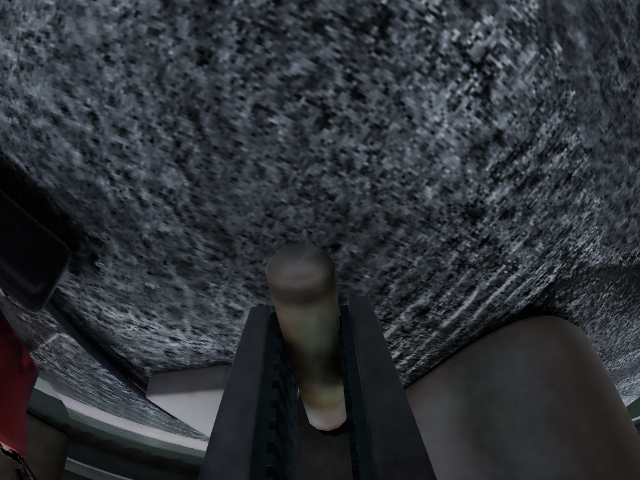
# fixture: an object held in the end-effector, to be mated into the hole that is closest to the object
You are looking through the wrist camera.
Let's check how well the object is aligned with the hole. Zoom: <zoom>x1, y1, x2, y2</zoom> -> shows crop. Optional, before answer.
<zoom>250, 310, 410, 470</zoom>
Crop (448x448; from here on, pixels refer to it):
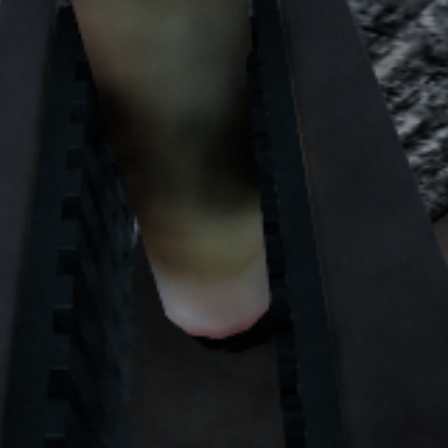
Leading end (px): (217, 292)
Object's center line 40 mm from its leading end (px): (174, 76)
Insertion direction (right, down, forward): [0.09, 0.77, 0.63]
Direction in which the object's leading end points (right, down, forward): [0.10, 0.82, 0.56]
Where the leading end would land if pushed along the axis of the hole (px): (219, 304)
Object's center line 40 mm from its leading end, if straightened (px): (177, 110)
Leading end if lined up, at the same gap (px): (230, 285)
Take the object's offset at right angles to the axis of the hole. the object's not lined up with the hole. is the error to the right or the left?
to the left
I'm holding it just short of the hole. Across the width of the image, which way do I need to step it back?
To the right.
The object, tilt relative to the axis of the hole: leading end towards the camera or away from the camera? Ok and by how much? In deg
Towards, 5°
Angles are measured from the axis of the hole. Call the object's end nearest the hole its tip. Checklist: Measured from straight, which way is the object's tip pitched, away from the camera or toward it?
The tip is pitched 5° toward the camera.
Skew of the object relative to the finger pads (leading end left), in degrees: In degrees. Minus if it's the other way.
0
